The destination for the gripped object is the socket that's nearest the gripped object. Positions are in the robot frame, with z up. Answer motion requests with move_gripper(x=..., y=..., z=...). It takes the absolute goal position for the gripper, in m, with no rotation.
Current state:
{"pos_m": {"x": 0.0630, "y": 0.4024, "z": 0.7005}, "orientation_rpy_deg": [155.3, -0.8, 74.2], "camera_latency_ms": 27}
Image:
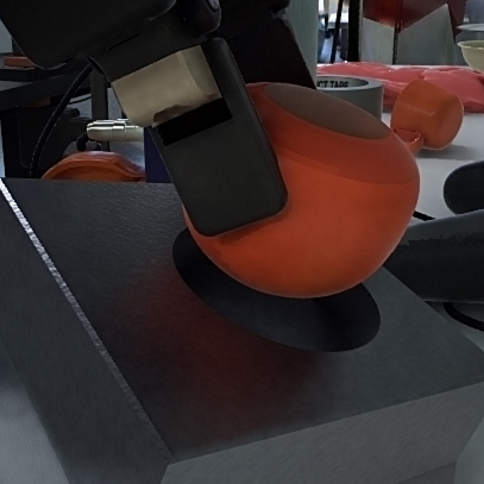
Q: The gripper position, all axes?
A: {"x": 0.0630, "y": 0.4024, "z": 0.7005}
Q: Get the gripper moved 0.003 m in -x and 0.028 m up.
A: move_gripper(x=0.0600, y=0.4024, z=0.7285)
